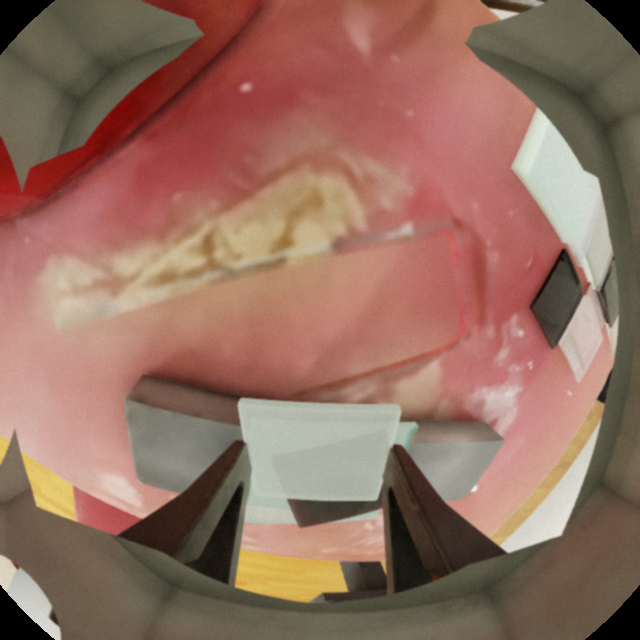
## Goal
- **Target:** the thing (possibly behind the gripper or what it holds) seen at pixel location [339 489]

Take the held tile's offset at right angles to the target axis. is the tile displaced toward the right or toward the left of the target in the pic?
toward the left
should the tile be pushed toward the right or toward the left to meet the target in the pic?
toward the right
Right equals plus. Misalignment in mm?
-4.6 mm
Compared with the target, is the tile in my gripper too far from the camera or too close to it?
It's too close to the camera.
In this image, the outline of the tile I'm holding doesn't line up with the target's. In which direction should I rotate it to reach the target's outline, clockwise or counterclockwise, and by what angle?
Counterclockwise, 10.0°.
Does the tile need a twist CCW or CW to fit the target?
It needs a 10.0° twist CCW.
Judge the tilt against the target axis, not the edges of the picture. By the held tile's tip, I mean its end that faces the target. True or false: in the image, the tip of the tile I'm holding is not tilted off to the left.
True
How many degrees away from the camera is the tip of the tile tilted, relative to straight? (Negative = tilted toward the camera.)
-2.7°
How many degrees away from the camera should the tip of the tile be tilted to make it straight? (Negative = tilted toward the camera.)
2.7°
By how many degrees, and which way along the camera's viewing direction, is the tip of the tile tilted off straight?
2.7° toward the camera
